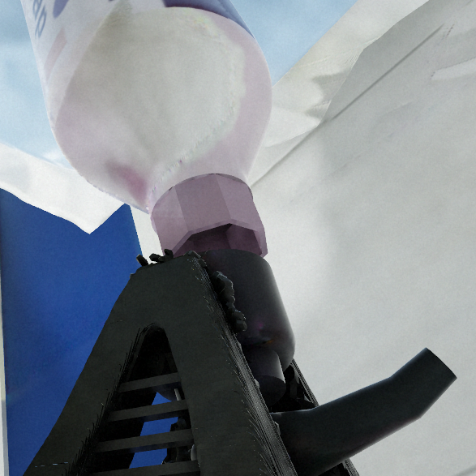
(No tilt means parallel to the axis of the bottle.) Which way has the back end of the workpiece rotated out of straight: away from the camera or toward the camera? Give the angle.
Away from the camera, 2°
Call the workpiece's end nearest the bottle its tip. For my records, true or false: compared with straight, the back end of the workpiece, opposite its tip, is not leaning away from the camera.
False
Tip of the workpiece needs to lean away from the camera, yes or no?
Yes
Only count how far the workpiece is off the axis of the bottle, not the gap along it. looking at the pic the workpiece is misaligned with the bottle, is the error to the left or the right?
to the left
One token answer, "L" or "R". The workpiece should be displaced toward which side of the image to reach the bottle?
R
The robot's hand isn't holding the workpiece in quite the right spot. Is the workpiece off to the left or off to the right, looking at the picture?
It's off to the left.
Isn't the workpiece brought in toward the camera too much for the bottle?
Yes
